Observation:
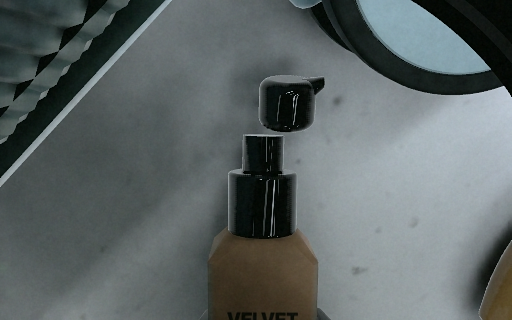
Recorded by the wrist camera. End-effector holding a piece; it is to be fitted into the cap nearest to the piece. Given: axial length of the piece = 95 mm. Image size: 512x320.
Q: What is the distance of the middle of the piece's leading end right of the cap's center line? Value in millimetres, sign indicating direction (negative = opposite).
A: -6.0

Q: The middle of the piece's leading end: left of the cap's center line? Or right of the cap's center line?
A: Left

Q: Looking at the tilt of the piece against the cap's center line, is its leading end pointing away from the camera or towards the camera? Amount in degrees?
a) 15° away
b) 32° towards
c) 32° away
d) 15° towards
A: a

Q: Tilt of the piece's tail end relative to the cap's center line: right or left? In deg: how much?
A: Right, 1°

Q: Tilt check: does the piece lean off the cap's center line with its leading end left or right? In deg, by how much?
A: Left, 1°
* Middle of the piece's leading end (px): (263, 135)
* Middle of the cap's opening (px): (286, 126)
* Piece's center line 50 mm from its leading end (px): (261, 311)
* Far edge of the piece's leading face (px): (264, 134)
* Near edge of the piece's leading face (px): (262, 136)
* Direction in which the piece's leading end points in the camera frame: [0.01, -1.00, -0.10]
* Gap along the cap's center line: 3.2 mm
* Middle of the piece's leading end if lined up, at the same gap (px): (285, 137)
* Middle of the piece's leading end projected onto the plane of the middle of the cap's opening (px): (263, 123)
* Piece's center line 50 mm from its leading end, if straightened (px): (258, 289)
